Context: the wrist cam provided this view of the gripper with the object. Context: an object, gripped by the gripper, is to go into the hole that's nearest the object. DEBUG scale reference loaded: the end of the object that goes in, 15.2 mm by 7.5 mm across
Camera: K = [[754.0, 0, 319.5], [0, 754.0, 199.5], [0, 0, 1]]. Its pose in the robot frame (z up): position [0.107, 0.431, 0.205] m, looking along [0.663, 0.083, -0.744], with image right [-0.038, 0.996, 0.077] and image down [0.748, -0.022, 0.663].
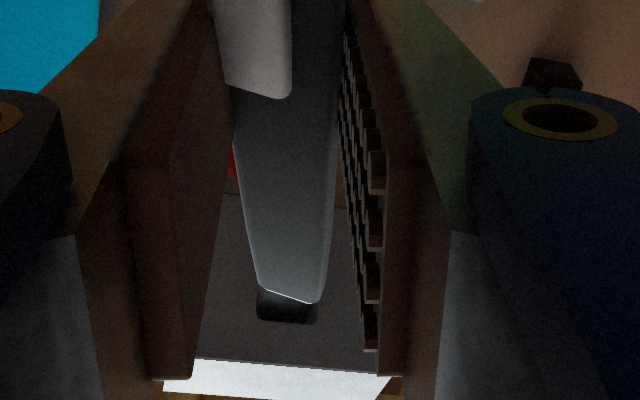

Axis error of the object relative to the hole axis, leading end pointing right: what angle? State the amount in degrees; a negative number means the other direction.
+7
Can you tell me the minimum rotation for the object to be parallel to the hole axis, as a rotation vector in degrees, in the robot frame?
[-5, -13, -12]
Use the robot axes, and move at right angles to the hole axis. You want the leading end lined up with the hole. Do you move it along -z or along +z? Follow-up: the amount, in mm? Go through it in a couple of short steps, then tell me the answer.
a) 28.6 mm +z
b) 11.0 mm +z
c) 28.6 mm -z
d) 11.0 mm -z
Move right ≈ 0.9 mm, along [0.24, 0.91, 0.33]
Move farther from the camera ≈ 12.3 mm, along [-0.12, 0.37, -0.92]
z: 0.9 × 0.33 + 12.3 × -0.92 = -11.0 mm
Answer: d
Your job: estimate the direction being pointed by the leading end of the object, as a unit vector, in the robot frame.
[0.90, 0.05, -0.42]
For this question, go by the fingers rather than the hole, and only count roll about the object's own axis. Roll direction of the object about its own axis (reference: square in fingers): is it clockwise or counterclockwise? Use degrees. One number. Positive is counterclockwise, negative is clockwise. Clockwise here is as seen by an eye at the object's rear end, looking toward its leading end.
-20
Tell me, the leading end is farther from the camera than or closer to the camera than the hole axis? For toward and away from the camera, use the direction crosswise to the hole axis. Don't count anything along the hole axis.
closer
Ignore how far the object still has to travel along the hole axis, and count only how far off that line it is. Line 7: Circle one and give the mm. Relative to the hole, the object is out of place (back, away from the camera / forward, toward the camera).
Forward, toward the camera, 12.3 mm
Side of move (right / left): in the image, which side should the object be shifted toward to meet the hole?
Right
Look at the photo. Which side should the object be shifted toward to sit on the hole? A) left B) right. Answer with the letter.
B
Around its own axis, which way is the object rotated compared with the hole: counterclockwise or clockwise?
clockwise
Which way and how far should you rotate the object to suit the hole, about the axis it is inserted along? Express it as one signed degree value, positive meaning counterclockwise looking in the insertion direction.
+18°
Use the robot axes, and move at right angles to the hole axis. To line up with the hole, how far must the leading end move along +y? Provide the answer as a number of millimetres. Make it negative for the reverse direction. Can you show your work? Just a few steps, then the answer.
Move right ≈ 0.9 mm, along [0.24, 0.91, 0.33]
Move farther from the camera ≈ 12.3 mm, along [-0.12, 0.37, -0.92]
y: 0.9 × 0.91 + 12.3 × 0.37 = 5.4 mm
Answer: +5.4
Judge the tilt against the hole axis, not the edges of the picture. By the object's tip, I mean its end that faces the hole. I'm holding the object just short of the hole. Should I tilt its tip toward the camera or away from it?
Toward the camera.
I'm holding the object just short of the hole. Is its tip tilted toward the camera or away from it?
Away from the camera.
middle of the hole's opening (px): (287, 307)
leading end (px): (292, 285)
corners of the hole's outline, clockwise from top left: (256, 289), (317, 295), (317, 325), (255, 319)
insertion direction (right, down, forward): [-0.23, 0.59, 0.77]
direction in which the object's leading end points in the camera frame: [-0.02, 0.40, 0.92]
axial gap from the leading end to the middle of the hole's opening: 30.3 mm
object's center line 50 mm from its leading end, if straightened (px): (348, 146)
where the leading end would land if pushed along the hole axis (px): (268, 343)
